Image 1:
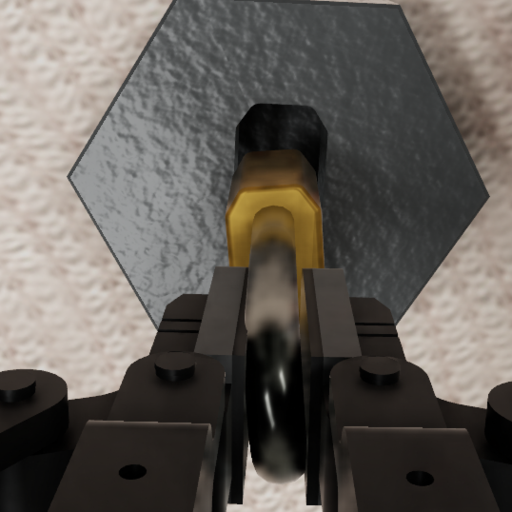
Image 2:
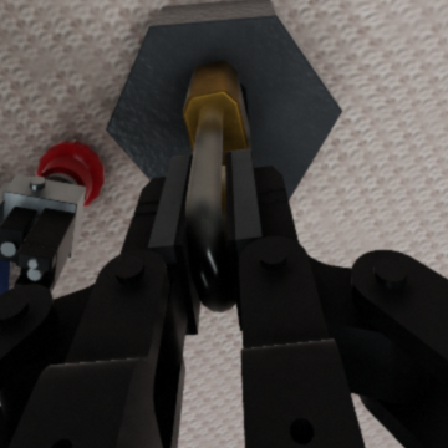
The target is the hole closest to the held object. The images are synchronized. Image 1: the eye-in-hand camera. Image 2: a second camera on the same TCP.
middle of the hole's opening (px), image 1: [278, 187]
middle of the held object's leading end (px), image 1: [277, 226]
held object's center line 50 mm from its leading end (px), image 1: [277, 312]
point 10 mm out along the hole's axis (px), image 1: [279, 198]
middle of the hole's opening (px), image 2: [223, 121]
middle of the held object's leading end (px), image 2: [220, 104]
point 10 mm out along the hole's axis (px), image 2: [222, 133]
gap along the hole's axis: 2.4 mm
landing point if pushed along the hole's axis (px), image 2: [220, 102]
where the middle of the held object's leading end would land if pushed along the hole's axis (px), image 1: [277, 223]
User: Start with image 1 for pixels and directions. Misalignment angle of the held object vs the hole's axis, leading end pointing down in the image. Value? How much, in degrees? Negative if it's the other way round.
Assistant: -1
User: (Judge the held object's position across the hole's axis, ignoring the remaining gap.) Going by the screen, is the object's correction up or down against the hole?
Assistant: The correction is up on the screen.
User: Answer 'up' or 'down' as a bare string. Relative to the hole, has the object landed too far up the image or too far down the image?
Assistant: down
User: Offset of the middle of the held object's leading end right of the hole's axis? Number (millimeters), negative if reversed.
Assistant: -0.3
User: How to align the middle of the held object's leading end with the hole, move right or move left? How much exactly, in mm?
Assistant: right, 0.3 mm
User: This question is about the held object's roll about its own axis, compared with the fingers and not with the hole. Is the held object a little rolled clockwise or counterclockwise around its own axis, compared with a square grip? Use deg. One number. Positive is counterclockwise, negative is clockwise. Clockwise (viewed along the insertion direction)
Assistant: 5
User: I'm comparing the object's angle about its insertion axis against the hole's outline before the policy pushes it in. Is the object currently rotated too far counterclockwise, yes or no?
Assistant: Yes.
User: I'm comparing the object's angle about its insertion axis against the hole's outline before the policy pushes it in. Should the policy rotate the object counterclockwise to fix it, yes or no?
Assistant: No.
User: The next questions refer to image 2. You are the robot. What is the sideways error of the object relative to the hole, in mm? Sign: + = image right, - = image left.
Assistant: -1.3 mm
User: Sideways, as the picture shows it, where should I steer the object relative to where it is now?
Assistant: Further right
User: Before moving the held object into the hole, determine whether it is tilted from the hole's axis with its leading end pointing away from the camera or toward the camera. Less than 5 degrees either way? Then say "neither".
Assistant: neither
